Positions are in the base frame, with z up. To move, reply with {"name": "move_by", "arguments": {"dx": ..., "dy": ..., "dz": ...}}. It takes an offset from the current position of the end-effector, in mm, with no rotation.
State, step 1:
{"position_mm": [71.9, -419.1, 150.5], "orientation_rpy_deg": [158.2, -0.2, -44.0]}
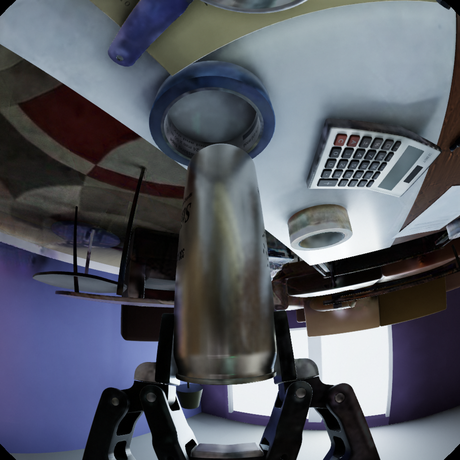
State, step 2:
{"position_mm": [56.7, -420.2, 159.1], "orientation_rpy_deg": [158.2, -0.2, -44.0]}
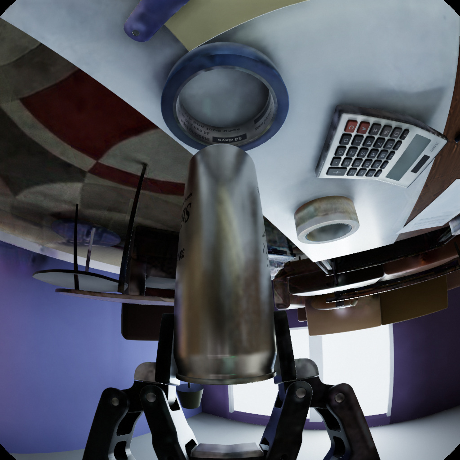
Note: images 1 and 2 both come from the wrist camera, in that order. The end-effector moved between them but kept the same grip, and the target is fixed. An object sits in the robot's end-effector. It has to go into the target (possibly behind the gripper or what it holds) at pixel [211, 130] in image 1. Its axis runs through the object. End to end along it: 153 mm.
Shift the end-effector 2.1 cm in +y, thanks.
{"name": "move_by", "arguments": {"dx": 0.0, "dy": 21.0, "dz": 0.0}}
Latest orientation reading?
[158.2, -0.2, -44.0]
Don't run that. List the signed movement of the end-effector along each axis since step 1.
[-15.2, -1.1, 8.6]
